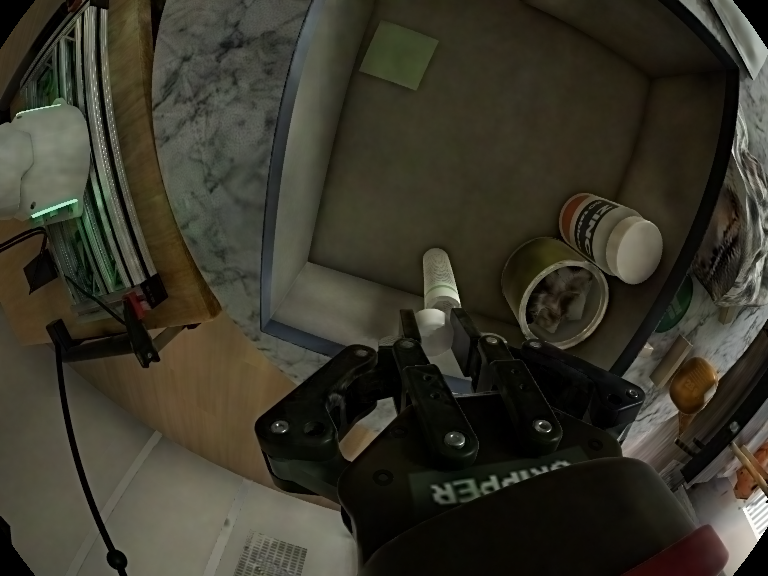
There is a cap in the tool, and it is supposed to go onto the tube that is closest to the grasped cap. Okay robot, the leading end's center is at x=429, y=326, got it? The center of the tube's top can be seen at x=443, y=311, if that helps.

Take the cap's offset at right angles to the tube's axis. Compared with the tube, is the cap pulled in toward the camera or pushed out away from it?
Pulled in
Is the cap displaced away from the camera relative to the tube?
No
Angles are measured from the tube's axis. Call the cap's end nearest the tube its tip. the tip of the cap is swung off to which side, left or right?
left
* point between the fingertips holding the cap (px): x=430, y=324
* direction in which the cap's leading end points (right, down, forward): [-0.02, -0.43, 0.90]
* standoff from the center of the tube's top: 21.7 mm
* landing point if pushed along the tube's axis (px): x=428, y=308
